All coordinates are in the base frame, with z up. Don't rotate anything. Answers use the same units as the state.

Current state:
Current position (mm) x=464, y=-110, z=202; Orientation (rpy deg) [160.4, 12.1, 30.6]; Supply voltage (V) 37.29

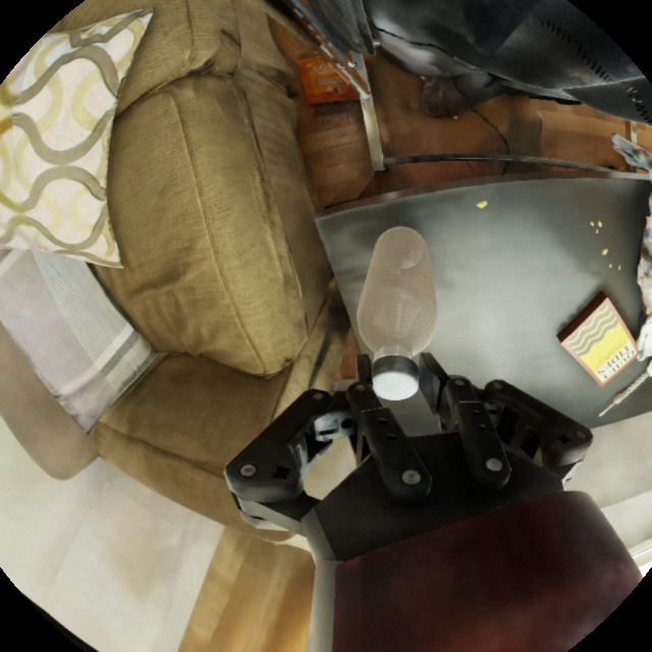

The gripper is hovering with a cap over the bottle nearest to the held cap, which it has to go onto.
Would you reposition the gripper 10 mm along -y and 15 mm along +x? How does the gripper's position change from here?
x=15, y=-10, z=0

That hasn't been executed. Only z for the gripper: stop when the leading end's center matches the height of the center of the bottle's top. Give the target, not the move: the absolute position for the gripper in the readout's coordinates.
x=464, y=-110, z=200
